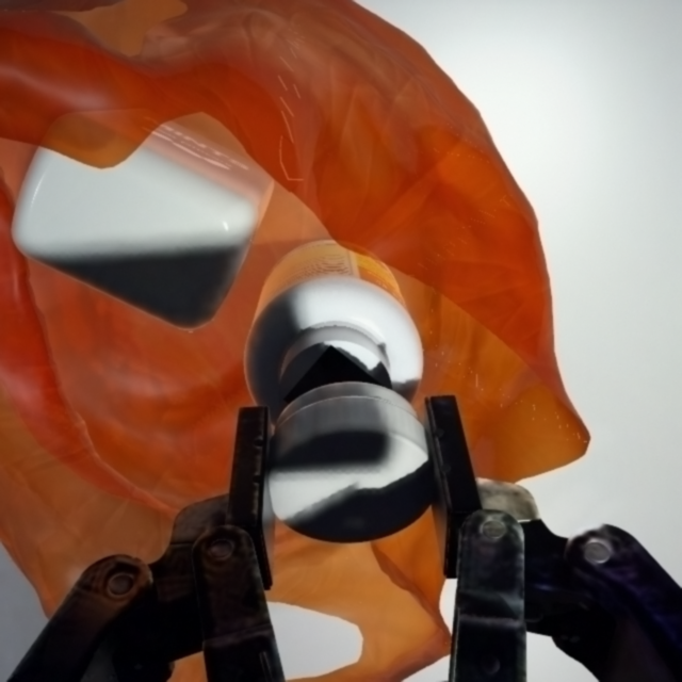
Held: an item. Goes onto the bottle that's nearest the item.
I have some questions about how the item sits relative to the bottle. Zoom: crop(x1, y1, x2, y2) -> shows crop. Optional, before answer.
crop(170, 280, 470, 580)
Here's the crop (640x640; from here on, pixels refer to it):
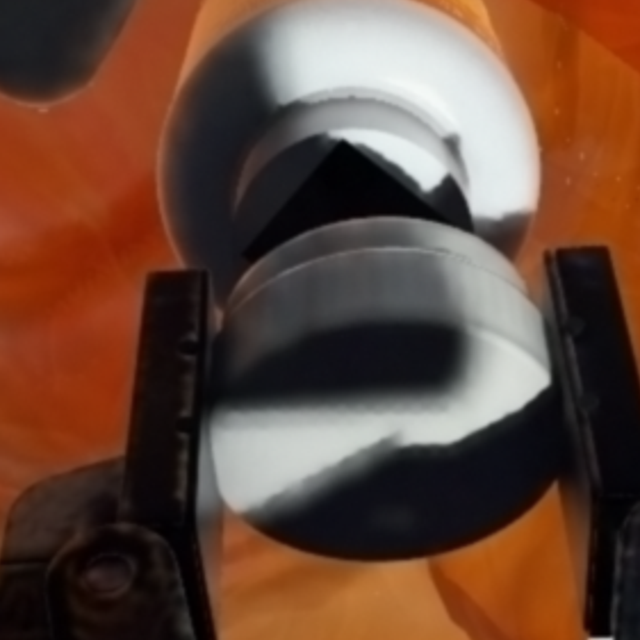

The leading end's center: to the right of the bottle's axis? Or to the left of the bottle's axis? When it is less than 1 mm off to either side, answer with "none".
Right

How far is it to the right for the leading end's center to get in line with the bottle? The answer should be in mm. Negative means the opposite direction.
-2

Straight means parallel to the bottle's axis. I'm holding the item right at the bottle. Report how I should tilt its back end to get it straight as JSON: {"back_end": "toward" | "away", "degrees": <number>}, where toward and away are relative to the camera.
{"back_end": "toward", "degrees": 20.8}

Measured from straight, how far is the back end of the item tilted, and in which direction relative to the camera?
20.8°, away from the camera

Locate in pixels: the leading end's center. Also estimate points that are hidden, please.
(379,336)

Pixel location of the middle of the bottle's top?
(352,244)

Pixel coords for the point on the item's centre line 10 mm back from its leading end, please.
(384,401)

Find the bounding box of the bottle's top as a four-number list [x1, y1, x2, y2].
[231, 127, 474, 356]

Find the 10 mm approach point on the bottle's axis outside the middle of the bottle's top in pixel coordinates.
(354,274)

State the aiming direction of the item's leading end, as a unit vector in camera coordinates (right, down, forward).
[-0.05, -0.62, 0.78]

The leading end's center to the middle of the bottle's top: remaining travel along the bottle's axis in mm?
28 mm

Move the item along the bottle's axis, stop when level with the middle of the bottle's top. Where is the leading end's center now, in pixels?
(371,245)

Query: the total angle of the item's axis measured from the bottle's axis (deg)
20.8 deg
